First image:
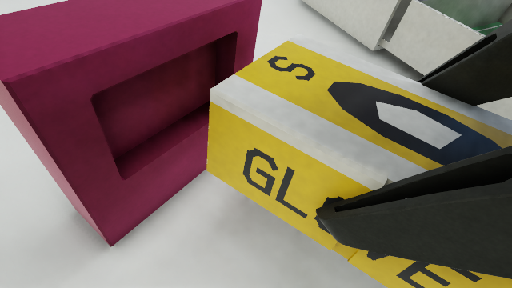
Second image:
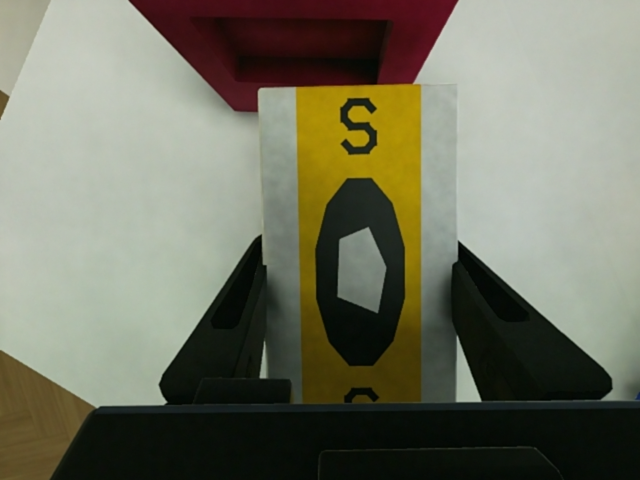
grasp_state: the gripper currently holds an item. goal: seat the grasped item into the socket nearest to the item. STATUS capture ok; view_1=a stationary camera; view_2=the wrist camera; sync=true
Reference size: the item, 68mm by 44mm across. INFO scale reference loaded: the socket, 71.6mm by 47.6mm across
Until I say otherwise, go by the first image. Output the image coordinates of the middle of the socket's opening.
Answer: (181, 103)
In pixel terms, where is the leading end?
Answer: (253, 97)
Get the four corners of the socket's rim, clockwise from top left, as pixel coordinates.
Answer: (88, 96), (237, 30), (230, 107), (122, 182)
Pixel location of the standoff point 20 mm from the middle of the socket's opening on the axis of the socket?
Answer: (214, 126)
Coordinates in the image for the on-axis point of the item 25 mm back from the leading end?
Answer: (300, 122)
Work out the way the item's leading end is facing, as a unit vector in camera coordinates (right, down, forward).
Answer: [-0.83, -0.47, 0.29]
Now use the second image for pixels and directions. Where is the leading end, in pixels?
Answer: (351, 110)
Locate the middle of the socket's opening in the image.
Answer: (298, 57)
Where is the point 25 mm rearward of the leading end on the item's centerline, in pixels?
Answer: (352, 171)
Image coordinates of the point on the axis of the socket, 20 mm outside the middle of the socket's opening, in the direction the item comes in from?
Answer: (295, 106)
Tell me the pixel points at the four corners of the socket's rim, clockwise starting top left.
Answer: (187, 16), (394, 19), (376, 86), (235, 81)
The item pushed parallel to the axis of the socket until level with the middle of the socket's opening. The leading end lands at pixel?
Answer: (355, 53)
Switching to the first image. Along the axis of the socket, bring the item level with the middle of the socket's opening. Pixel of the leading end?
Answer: (218, 76)
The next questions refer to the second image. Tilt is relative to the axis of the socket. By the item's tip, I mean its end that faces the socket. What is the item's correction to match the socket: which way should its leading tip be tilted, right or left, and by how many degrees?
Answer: Right, 4 degrees
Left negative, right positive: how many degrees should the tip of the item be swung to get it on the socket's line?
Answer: 4°
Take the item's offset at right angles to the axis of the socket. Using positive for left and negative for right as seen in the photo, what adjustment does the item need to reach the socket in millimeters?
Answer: +23.5 mm
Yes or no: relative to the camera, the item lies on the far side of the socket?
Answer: No
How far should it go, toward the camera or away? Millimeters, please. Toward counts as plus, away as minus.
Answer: -5.5 mm
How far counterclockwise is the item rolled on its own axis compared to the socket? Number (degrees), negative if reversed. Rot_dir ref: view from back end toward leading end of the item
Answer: -3
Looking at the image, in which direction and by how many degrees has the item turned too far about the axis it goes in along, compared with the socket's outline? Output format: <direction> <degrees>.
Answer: clockwise 3
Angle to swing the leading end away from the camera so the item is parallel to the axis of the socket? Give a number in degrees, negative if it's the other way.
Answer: -1
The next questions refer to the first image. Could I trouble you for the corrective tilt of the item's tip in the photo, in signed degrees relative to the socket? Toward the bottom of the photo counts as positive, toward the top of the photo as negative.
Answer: -4°
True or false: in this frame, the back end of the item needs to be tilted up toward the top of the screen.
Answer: False
